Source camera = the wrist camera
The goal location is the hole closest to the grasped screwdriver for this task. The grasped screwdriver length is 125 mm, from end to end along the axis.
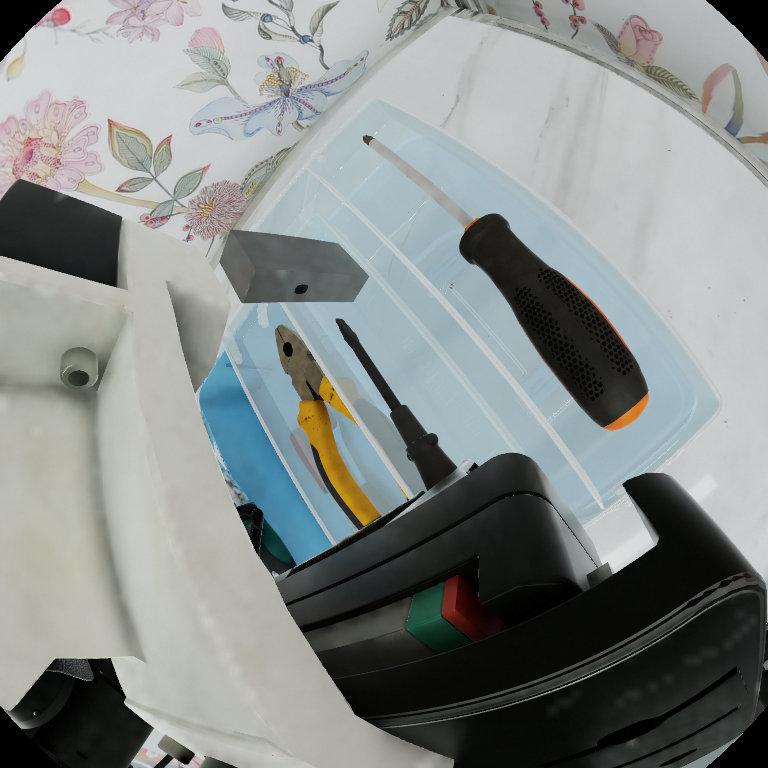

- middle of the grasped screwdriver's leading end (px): [338, 319]
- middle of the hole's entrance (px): [301, 289]
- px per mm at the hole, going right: 2.3
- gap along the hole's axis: 19.7 mm
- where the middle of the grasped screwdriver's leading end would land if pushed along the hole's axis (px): [316, 290]
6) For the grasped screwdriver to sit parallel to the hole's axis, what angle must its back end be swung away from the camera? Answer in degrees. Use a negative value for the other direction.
+2.7
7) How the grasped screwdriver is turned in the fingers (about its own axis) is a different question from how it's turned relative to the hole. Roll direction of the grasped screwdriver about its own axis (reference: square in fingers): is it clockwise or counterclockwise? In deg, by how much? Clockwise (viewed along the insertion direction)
Unclear from this view: probably between 12.0° counterclockwise and 41.0° counterclockwise. A closer look or another angle would help.
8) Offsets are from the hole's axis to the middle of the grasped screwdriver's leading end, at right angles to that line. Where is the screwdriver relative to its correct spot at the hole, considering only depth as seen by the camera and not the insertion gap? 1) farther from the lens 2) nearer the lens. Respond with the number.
1
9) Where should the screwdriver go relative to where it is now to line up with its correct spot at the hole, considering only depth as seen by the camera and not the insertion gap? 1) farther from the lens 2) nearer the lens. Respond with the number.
2
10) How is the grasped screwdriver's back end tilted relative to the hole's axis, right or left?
left
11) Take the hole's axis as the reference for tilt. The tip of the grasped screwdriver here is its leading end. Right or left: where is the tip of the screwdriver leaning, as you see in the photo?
right
